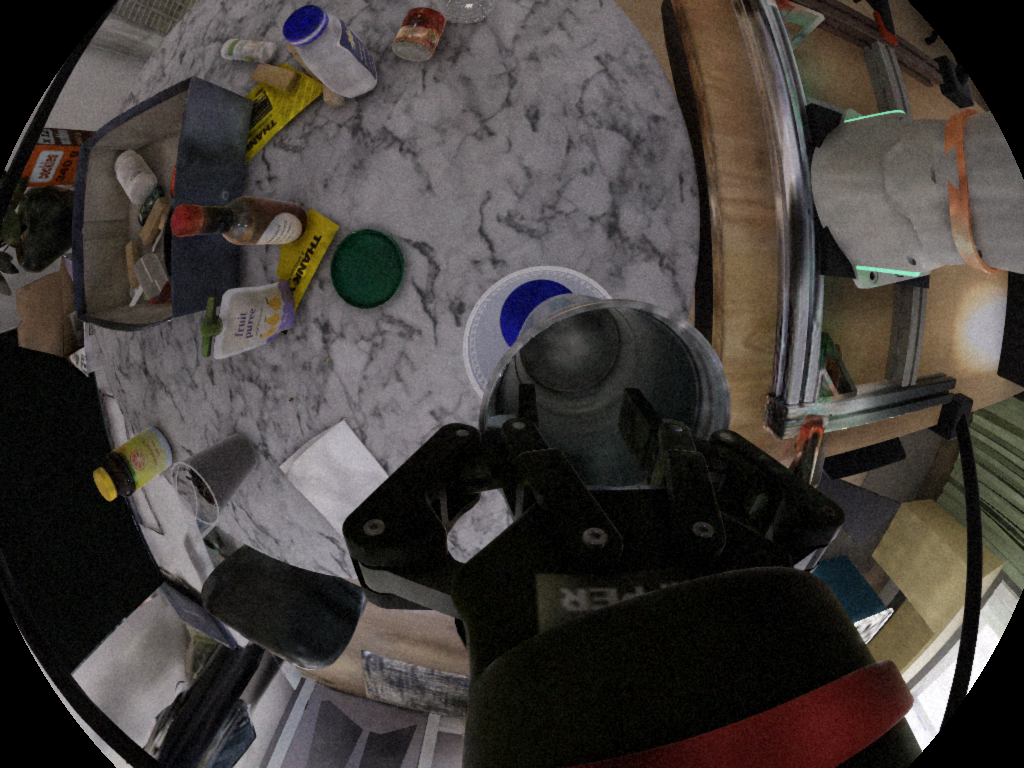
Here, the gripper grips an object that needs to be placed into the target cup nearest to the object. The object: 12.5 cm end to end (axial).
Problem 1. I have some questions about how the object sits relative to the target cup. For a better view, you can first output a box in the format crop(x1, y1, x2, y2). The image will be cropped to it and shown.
crop(310, 160, 710, 560)
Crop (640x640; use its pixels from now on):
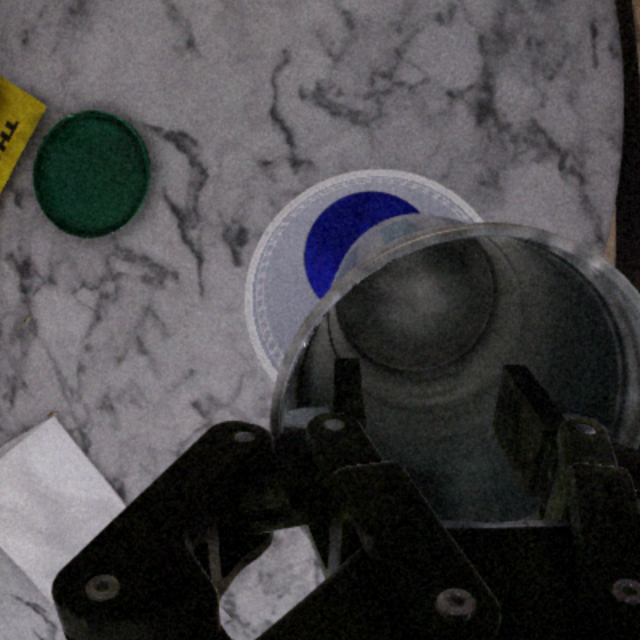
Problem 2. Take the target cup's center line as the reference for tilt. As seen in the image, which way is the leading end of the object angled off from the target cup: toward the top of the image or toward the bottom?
top
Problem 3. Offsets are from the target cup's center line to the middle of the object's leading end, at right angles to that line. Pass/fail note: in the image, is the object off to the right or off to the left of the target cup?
Off to the right
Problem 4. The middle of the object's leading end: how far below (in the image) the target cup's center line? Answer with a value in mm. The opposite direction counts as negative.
-7.5
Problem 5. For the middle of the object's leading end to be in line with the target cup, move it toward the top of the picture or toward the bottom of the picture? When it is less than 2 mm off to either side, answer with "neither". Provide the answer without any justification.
Down
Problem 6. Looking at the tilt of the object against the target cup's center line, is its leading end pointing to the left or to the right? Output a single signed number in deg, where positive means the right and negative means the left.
-2.0
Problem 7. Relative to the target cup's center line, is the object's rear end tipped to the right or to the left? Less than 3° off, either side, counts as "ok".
ok
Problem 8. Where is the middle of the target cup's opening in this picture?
(378, 306)
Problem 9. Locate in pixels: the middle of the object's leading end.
(416, 294)
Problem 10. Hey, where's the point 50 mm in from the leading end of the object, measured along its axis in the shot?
(436, 334)
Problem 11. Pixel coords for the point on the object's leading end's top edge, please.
(419, 215)
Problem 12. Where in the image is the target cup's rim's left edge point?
(249, 304)
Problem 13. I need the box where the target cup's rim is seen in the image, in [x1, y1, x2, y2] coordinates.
[251, 176, 504, 424]
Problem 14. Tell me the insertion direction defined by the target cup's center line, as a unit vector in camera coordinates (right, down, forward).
[0.05, -0.32, 0.95]
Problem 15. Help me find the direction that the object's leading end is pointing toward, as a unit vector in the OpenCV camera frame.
[0.01, -0.37, 0.93]
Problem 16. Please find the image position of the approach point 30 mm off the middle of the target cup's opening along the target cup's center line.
(381, 324)
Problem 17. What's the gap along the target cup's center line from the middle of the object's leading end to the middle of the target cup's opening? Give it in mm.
Unclear from nearly end-on: probably 0 to 27 mm. A look from the side would help.
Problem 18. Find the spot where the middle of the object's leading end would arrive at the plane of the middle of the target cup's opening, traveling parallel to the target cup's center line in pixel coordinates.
(414, 289)
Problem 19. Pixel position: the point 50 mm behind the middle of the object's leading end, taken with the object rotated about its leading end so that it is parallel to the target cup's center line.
(431, 326)
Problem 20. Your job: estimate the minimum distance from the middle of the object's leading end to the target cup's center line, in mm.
16.9 mm
